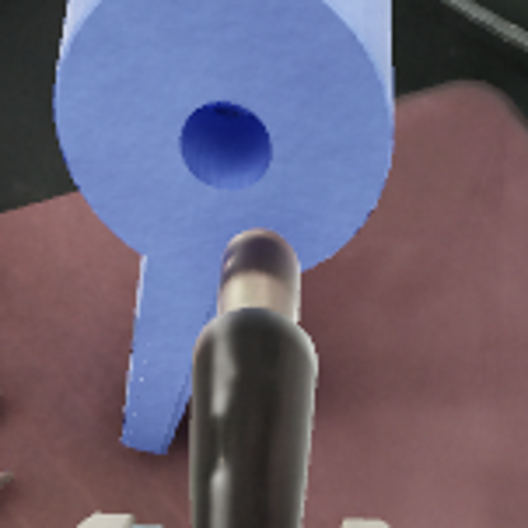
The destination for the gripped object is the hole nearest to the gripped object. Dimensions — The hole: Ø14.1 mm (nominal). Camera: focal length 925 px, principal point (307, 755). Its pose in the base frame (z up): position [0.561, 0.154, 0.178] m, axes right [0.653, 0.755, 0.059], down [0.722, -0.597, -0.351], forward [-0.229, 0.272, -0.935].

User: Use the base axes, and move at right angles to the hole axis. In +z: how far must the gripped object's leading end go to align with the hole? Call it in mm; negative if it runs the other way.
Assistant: -2
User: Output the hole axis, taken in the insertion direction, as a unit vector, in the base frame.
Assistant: [-0.75, 0.67, 0.00]
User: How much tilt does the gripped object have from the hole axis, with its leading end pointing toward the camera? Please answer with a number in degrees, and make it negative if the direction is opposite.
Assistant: -10.4
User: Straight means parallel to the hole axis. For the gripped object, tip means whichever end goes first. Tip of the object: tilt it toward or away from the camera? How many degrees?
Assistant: Toward, 10.4°
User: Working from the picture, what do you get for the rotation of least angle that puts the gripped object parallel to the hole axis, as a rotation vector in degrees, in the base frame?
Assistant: [7, 8, 1]
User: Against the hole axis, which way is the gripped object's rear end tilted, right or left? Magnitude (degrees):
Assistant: left, 1.1 degrees
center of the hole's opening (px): (226, 148)
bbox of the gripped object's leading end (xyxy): [224, 222, 297, 294]
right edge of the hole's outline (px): (272, 154)
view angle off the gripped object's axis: 30.9 degrees
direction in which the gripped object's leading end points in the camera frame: [0.01, -0.86, 0.52]
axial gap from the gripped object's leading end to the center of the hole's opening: 24 mm
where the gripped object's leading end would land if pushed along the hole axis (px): (266, 140)
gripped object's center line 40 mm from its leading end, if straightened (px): (250, 493)
